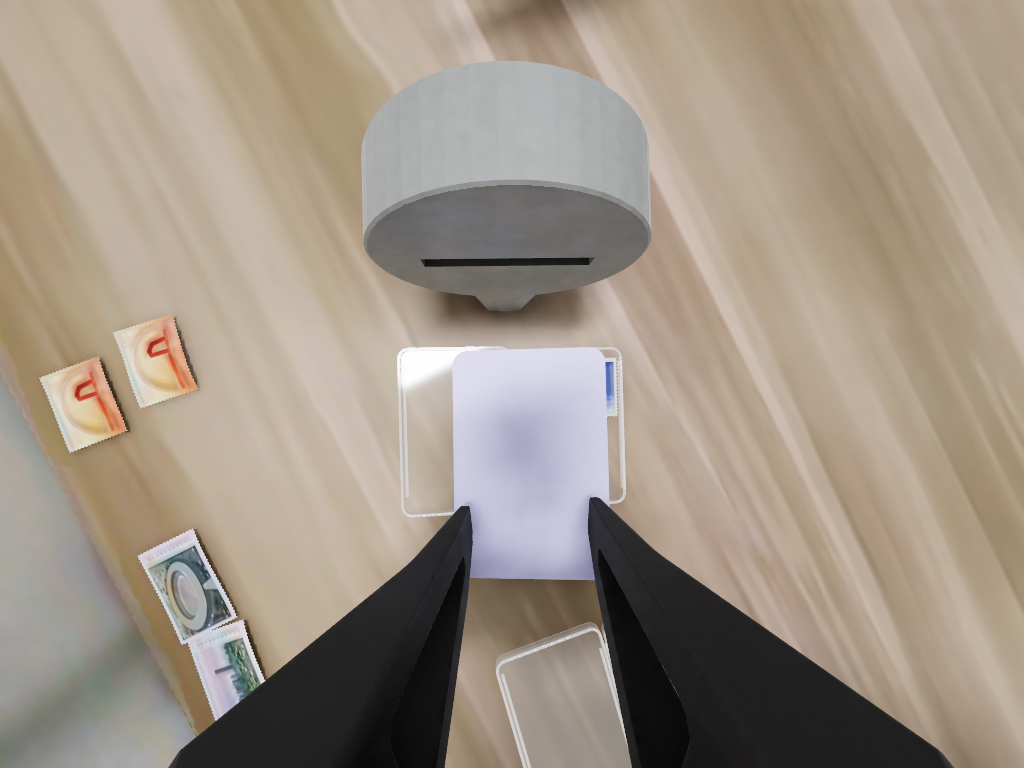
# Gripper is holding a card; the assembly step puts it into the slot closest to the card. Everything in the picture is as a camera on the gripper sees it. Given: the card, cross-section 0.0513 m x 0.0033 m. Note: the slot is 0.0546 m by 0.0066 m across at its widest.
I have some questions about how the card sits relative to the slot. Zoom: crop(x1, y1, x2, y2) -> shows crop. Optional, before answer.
crop(240, 170, 770, 700)
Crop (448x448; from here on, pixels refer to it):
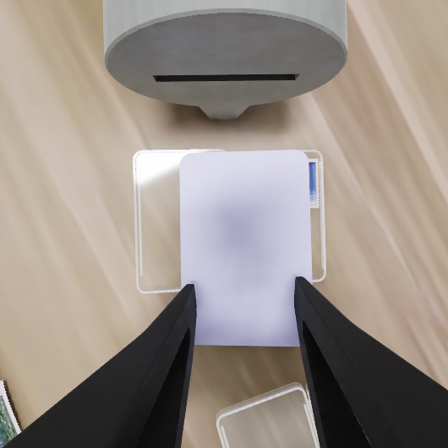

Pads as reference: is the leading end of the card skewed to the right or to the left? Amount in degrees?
0°

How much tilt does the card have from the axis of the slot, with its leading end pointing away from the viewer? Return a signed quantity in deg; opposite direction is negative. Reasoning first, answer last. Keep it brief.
If it were straight, the card would be seen about 84° from end-on
It's seen about 82° from end-on
Its rear end leans 84 - 82 = 2° toward the viewer, so its leading end points away from the viewer
=> 2

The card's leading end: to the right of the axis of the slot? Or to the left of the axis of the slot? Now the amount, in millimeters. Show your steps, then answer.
Leading end at (242, 151), slot at (226, 77)
Gap along the axis ≈ 27.6 mm
Pushed straight in, it lands at (241, 83)
Its miss has a component of 14.4 px to the right
Scale that way ≈ 2.55 px/mm
Offset = 14.4 / 2.55 = 5.6 mm
=> 5.6 mm right

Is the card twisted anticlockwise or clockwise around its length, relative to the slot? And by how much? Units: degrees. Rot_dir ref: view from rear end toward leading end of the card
6° anticlockwise

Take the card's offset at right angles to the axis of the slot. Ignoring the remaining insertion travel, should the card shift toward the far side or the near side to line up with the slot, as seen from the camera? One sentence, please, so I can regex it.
It should shift toward the near side.

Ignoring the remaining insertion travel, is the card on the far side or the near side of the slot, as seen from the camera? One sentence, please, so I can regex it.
It is on the far side.
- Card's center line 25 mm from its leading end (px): (244, 213)
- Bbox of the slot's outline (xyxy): [152, 73, 299, 81]
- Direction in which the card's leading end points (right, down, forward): [-0.02, -1.00, 0.04]
